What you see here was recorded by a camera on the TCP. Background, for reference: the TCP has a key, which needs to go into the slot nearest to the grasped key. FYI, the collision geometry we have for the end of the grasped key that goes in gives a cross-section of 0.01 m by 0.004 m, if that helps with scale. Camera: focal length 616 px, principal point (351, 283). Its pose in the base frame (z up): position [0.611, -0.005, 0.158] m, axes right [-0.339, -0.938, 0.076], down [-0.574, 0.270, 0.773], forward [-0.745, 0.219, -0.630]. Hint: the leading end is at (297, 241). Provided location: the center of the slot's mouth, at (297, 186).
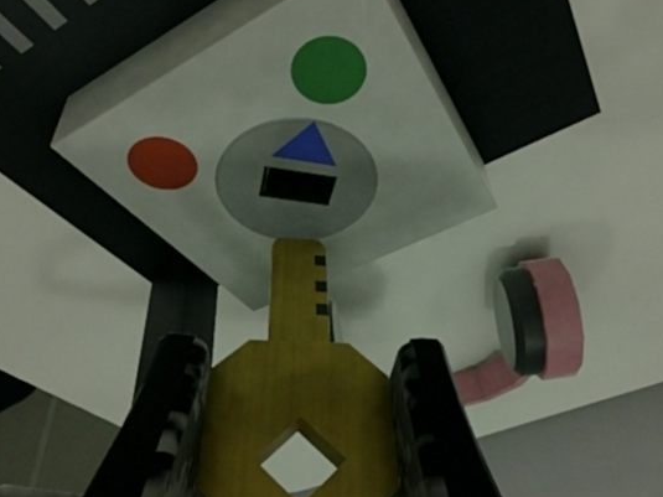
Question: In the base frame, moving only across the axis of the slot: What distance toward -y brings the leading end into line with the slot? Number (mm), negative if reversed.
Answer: 3.3

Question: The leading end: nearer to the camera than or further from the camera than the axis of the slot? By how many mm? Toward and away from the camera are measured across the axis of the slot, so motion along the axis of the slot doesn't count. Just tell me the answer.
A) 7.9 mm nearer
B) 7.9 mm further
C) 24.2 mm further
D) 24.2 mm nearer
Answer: B

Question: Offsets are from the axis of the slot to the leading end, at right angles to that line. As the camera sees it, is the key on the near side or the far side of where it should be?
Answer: the far side
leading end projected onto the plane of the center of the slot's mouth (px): (297, 217)

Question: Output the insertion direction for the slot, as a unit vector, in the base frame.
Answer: [0.00, 0.00, -1.00]

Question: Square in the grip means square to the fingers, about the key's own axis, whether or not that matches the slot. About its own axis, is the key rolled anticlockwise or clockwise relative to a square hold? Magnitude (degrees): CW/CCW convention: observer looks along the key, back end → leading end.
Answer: clockwise, 3 deg

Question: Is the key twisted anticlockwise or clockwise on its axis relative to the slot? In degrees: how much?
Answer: anticlockwise, 6 deg

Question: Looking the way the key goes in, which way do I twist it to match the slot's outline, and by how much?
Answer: Clockwise, 6°
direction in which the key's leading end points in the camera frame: [-0.06, -0.77, 0.63]

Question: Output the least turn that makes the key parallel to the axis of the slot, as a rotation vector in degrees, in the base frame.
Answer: [1, 0, 0]

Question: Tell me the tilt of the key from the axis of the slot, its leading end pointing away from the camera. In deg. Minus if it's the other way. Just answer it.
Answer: 0

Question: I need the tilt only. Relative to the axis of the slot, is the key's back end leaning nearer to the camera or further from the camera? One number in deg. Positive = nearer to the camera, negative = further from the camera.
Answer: 0

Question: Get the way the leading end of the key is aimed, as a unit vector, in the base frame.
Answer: [-0.01, -0.01, -1.00]

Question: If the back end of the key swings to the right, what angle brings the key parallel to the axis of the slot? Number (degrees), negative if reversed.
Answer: 1

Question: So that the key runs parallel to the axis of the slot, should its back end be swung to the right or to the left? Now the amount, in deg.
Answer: right, 1 deg
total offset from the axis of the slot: 7.9 mm
